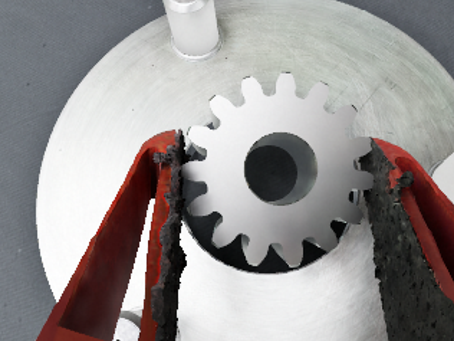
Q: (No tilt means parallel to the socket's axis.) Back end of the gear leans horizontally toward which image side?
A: Right
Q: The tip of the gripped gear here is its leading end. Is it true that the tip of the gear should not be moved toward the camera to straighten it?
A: No
